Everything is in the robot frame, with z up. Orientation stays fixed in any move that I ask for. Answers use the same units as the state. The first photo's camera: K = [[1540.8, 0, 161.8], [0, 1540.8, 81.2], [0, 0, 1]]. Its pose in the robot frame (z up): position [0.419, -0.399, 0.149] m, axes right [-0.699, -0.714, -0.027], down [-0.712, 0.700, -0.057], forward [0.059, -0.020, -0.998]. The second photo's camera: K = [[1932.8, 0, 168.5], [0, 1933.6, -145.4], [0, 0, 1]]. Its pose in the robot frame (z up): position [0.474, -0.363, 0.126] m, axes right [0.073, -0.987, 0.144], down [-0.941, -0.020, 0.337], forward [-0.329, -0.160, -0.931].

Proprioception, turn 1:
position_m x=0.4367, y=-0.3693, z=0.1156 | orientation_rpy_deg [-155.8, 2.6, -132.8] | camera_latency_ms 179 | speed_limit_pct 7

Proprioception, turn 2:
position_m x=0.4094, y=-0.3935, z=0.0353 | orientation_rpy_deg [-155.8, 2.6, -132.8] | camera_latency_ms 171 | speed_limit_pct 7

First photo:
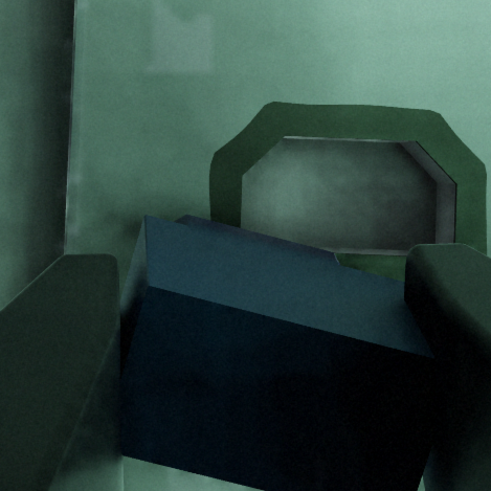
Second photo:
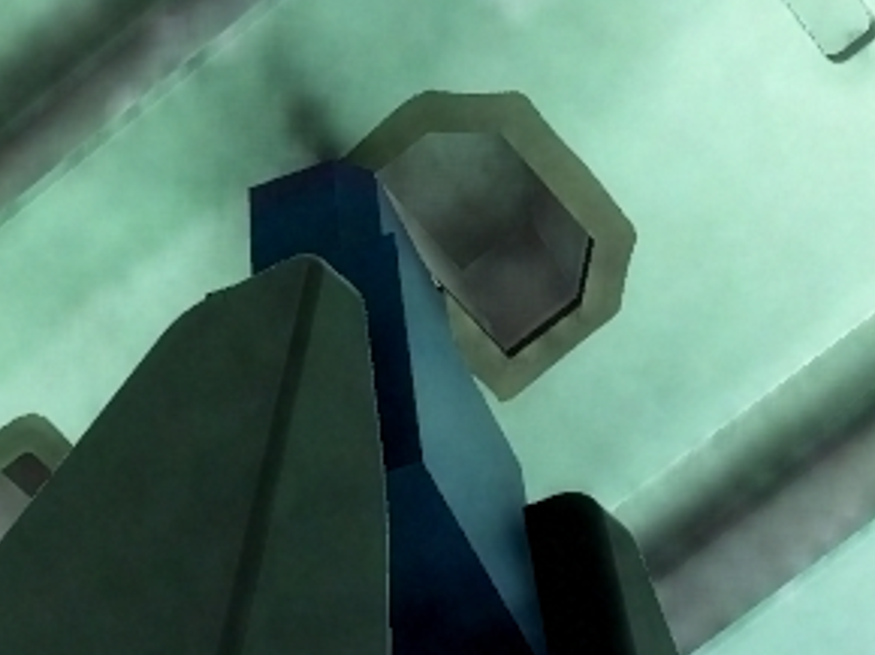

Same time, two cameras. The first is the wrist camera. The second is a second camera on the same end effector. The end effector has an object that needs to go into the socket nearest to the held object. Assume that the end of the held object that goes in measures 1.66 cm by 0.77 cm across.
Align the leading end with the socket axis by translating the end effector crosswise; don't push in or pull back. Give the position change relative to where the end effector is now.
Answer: x=-0.0017, y=-0.0111, z=0.0000
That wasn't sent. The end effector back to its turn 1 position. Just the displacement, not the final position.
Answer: x=0.0273, y=0.0242, z=0.0803
